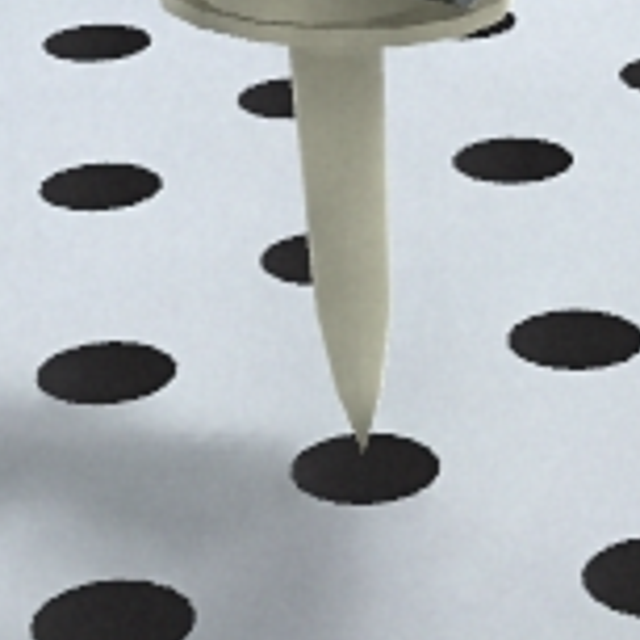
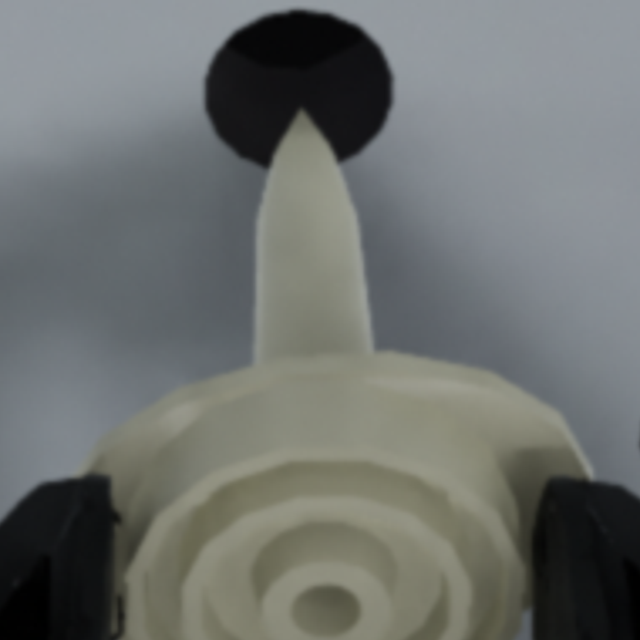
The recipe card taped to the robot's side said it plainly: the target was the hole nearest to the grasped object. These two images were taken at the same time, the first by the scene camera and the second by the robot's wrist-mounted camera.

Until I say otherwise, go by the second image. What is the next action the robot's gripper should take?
It's lined up and straight, so guide it straight in.
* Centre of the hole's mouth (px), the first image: (365, 468)
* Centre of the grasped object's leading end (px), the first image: (363, 454)
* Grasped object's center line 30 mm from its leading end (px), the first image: (334, 33)
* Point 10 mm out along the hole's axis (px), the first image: (359, 334)
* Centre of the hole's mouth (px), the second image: (298, 92)
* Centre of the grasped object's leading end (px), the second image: (301, 107)
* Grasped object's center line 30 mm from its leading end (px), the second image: (319, 475)
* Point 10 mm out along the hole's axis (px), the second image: (305, 194)
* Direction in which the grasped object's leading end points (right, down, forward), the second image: [-0.03, -0.51, 0.86]
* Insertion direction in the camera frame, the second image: [-0.04, -0.49, 0.87]
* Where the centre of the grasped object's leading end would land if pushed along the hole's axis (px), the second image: (300, 95)
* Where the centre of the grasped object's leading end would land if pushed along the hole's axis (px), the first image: (364, 469)
